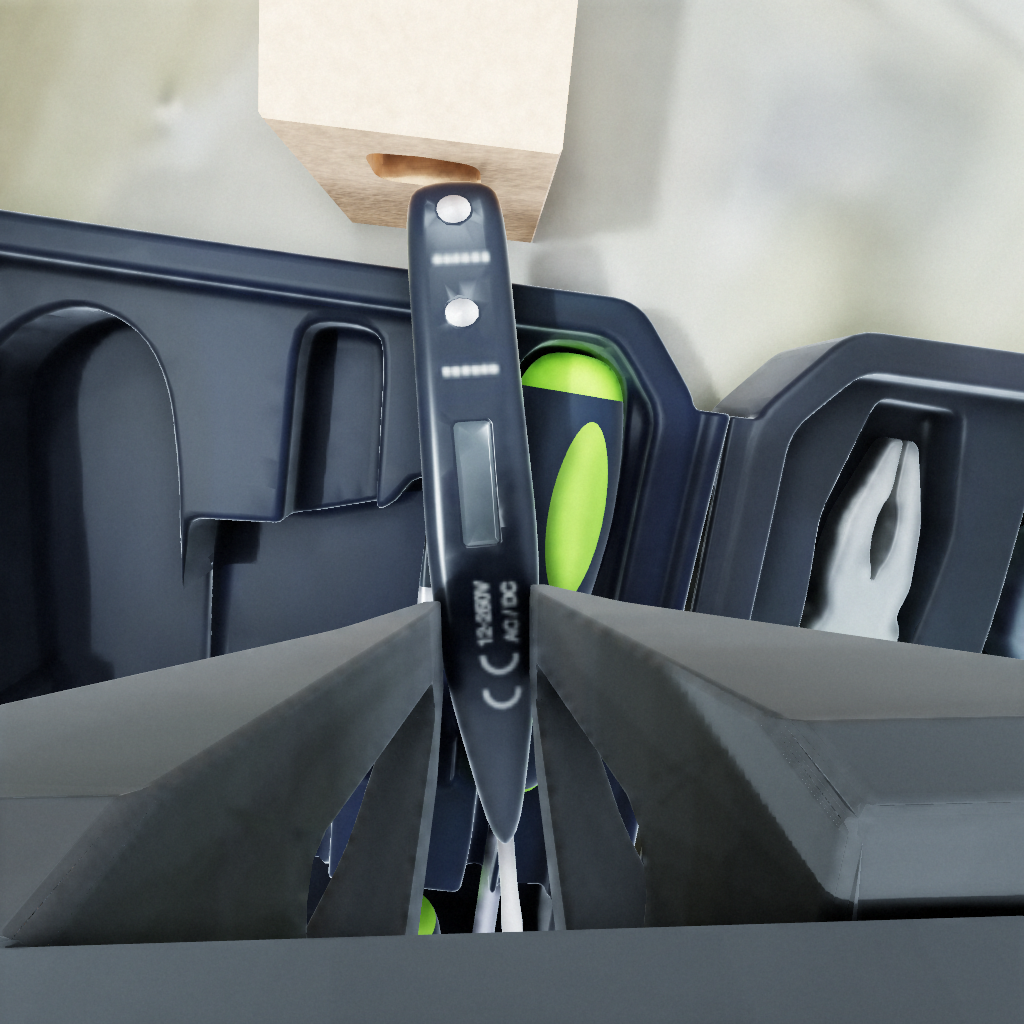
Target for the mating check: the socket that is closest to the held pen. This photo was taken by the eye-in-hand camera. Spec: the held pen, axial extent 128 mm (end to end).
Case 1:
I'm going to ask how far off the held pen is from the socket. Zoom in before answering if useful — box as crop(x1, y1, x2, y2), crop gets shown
crop(170, 70, 700, 600)
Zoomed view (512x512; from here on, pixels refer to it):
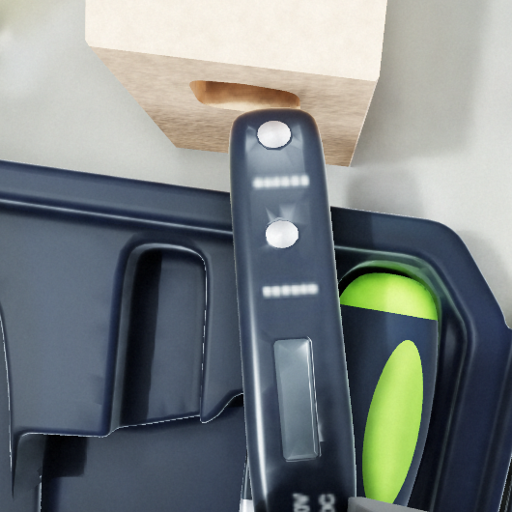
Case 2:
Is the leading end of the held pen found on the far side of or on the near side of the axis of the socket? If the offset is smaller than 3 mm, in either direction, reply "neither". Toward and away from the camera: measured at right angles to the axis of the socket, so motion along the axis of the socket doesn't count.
near side
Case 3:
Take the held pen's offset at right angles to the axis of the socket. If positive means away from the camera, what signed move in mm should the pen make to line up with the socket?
+4.7 mm
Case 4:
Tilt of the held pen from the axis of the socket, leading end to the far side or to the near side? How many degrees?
8° to the far side
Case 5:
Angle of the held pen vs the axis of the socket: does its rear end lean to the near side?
yes
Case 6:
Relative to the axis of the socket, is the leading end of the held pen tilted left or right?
left
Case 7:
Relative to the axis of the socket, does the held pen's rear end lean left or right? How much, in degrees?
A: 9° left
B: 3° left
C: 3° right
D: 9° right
D
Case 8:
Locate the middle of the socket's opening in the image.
(247, 98)
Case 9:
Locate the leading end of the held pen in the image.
(273, 114)
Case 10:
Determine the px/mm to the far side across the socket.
2.0
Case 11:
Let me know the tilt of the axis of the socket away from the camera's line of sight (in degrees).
74
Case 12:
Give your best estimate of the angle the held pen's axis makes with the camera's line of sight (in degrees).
67
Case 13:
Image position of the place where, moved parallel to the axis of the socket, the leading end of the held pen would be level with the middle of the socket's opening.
(274, 93)
